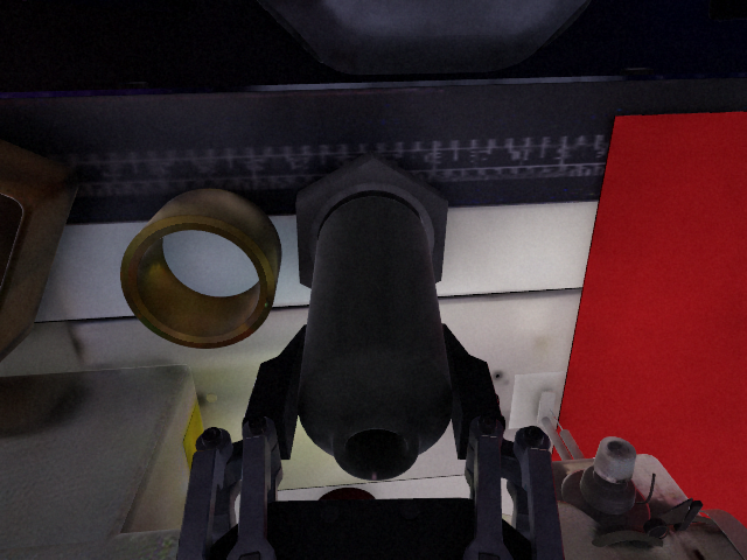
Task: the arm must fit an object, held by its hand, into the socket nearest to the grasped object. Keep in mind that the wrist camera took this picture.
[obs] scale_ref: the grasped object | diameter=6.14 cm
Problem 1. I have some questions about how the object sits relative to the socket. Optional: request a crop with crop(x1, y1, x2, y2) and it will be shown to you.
crop(200, 100, 590, 490)
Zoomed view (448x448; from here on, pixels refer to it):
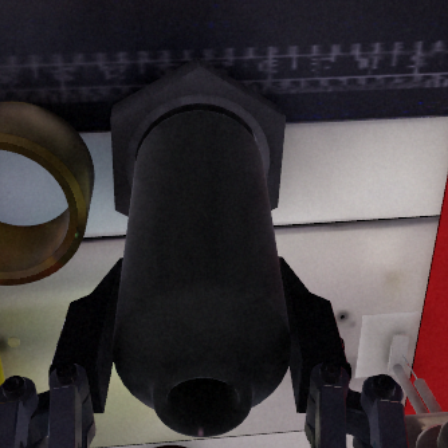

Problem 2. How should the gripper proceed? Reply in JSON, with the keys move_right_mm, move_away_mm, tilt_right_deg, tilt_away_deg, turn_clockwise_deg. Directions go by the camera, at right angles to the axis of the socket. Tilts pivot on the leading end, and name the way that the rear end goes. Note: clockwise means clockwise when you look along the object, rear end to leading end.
{"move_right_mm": -0.1, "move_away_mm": -0.5, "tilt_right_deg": 5, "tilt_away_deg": -3, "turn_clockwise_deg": 0}

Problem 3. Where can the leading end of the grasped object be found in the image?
(199, 168)

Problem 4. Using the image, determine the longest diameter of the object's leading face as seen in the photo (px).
126

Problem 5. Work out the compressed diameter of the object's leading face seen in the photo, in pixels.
112

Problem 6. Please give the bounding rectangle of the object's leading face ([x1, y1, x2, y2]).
[136, 109, 262, 222]

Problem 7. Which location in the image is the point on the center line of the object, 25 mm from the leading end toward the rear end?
(199, 193)

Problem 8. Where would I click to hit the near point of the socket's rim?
(184, 104)

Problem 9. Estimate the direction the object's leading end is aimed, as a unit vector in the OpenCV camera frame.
[-0.01, -0.50, 0.87]

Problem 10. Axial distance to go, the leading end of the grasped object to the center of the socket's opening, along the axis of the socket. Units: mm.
3.5 mm

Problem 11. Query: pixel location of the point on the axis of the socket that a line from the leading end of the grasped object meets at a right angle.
(199, 168)

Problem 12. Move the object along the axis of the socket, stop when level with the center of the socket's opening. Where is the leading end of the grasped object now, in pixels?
(198, 166)
